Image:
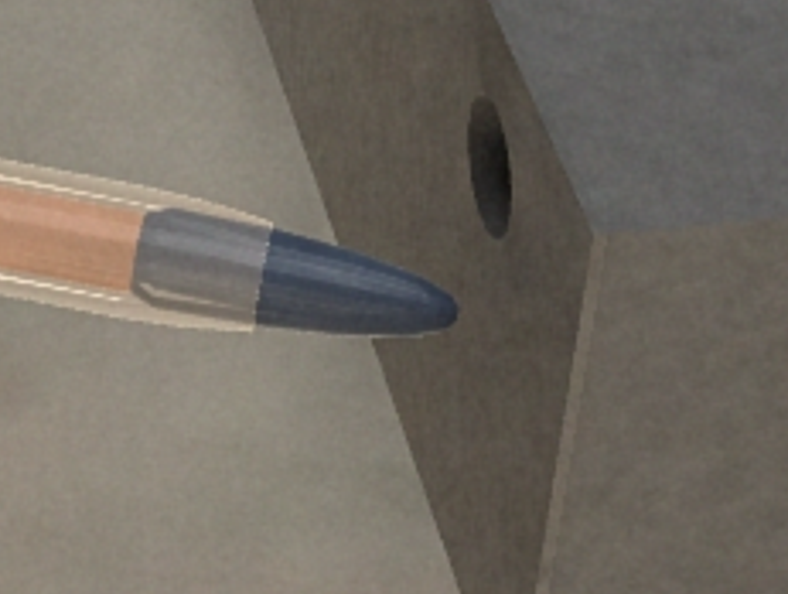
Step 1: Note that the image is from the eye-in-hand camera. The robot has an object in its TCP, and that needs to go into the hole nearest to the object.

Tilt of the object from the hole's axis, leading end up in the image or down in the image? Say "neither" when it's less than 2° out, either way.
Down
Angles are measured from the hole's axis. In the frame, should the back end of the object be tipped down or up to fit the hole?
down
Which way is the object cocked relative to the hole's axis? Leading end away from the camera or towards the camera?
Towards
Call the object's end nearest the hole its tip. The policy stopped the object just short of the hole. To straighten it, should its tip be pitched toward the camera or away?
Its tip should be pitched away from the camera.
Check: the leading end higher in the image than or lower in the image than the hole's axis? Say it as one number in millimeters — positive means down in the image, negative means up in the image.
8
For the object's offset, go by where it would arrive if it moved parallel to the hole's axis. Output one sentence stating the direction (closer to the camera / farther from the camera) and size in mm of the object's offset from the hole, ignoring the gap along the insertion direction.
The object is 2 mm closer to the camera.
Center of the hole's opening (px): (489, 166)
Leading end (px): (458, 314)
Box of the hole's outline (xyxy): [468, 92, 511, 240]
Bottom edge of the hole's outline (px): (498, 240)
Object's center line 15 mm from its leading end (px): (197, 264)
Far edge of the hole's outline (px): (469, 169)
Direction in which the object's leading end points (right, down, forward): [0.97, 0.17, -0.19]
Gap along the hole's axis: 3 mm
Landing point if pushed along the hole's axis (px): (516, 308)
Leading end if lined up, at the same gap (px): (431, 171)
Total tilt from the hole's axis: 21°
